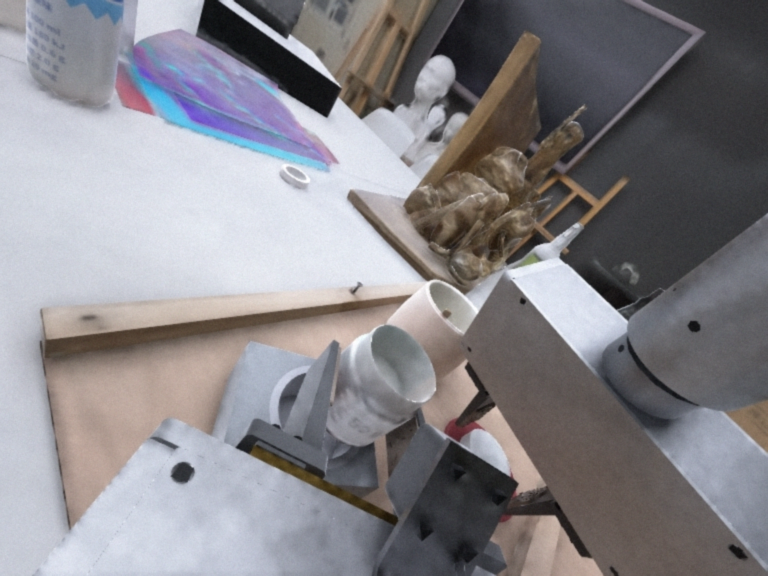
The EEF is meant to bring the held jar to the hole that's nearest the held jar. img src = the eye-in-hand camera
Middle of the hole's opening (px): (321, 411)
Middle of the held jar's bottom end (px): (349, 402)
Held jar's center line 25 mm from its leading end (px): (374, 383)
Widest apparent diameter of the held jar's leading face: 87 px
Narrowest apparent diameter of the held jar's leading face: 65 px
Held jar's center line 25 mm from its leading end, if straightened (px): (372, 381)
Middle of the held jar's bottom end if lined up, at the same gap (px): (331, 401)
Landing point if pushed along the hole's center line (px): (339, 412)
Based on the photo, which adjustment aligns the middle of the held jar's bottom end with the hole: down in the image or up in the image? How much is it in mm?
7.7 mm up
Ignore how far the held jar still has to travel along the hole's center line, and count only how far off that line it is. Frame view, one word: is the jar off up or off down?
down
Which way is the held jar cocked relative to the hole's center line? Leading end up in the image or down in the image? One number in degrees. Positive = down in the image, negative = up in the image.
-4
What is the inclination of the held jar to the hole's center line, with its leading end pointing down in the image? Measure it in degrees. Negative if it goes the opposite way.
-4
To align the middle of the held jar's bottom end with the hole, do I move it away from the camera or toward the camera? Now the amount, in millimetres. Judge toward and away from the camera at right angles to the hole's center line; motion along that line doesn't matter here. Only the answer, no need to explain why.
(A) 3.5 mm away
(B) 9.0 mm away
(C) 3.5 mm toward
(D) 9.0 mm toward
D
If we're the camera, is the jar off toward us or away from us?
away from us
